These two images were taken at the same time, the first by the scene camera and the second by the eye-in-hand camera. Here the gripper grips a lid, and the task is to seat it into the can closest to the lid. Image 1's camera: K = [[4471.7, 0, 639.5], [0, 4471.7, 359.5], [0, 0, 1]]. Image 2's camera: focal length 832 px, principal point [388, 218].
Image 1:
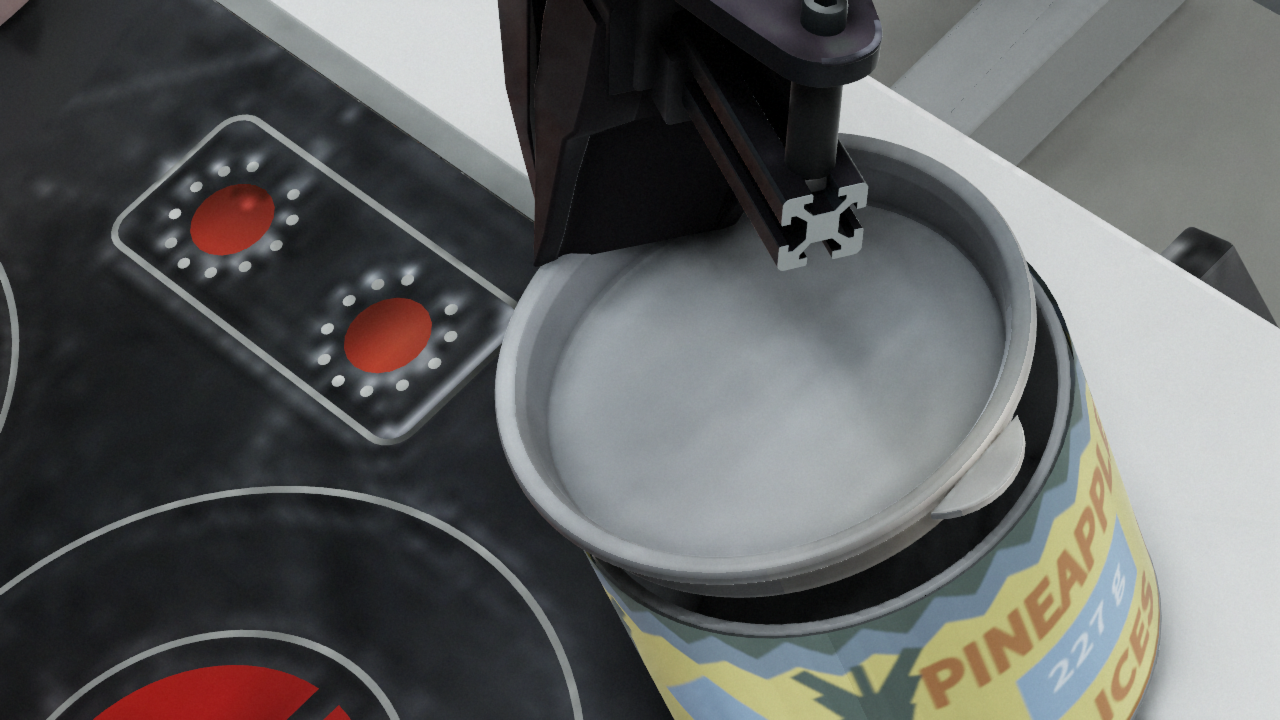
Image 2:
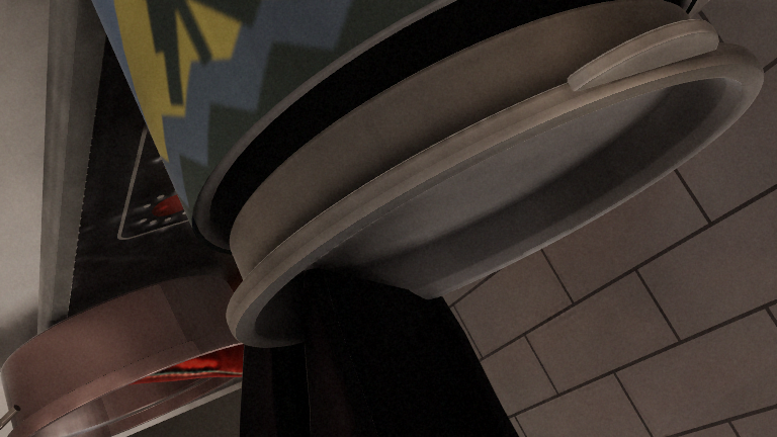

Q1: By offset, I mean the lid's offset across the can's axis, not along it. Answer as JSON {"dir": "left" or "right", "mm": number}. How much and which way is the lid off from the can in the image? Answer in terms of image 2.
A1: {"dir": "left", "mm": 0.8}
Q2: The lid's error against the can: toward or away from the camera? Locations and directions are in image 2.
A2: Away
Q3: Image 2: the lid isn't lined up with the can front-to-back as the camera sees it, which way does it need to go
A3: forward, toward the camera
